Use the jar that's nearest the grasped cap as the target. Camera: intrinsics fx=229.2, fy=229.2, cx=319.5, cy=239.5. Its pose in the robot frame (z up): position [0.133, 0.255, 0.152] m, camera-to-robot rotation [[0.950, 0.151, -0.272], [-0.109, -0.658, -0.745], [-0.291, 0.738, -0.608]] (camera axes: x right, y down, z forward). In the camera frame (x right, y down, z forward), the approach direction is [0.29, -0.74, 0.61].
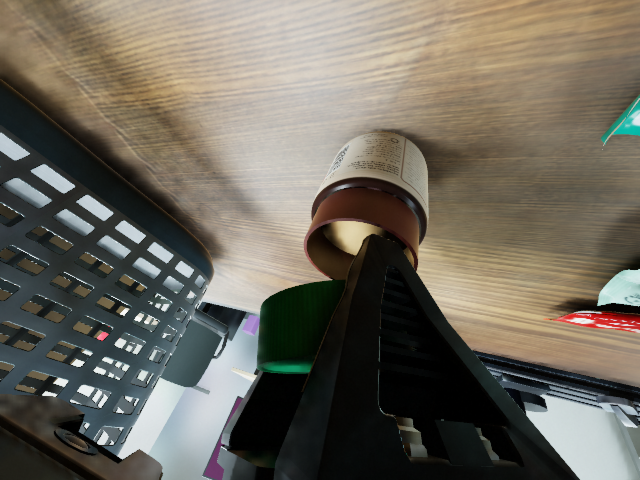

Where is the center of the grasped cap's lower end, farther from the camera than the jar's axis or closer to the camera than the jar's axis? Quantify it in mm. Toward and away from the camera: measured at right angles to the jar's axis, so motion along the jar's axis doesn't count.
8.4 mm farther
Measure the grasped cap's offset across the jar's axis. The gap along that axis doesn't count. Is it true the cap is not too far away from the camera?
No
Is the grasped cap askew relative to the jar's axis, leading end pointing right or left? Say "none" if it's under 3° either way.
left
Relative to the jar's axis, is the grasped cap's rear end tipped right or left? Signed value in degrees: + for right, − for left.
20.4
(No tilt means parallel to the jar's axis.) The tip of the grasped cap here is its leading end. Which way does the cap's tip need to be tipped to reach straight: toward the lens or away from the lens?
Away from the lens, by 4.3°.
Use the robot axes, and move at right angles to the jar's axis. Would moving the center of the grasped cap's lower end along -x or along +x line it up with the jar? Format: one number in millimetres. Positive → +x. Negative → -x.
6.8
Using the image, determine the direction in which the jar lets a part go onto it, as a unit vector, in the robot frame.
[0.00, 0.00, -1.00]
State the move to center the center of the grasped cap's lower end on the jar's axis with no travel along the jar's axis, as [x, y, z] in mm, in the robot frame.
[6.8, 7.5, 0.0]
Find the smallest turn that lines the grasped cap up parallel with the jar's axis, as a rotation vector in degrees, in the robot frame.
[-7, -20, 0]
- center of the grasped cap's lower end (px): (332, 309)
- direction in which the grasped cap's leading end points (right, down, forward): [-0.06, -0.82, 0.57]
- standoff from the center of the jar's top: 26.3 mm
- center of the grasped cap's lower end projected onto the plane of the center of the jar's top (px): (344, 265)
